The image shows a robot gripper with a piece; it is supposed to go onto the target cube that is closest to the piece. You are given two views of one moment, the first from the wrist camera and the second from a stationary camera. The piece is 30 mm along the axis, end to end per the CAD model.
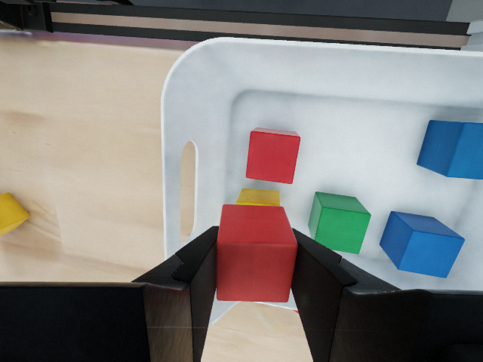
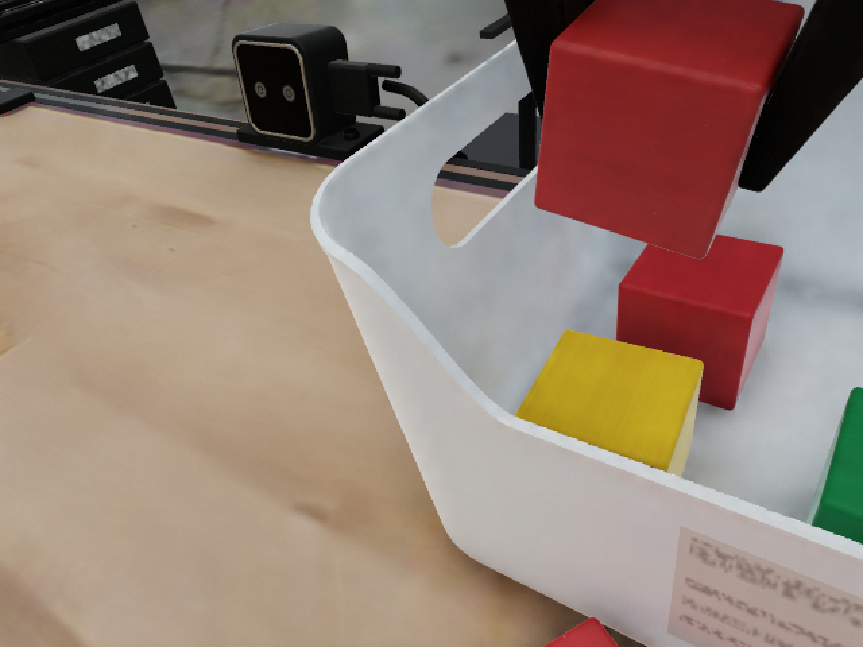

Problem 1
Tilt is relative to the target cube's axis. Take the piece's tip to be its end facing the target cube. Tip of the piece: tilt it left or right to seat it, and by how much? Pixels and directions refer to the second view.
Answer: Right by 8°
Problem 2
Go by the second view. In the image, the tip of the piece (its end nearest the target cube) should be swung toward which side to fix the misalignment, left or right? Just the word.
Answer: right
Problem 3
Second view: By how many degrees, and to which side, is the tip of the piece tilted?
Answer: 8° to the left
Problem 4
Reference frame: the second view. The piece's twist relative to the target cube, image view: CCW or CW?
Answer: CW
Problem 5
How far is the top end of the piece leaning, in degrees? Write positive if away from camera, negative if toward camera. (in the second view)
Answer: -6°
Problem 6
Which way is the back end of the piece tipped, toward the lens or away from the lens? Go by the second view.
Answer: Toward the lens
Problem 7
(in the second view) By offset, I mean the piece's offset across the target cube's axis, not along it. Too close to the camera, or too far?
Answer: Too far.
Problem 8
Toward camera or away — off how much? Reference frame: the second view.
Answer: 15.2 mm away from the camera.
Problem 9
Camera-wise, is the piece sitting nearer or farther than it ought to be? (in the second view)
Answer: farther
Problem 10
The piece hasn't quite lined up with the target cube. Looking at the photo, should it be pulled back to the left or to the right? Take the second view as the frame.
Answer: It should be pulled back to the left.
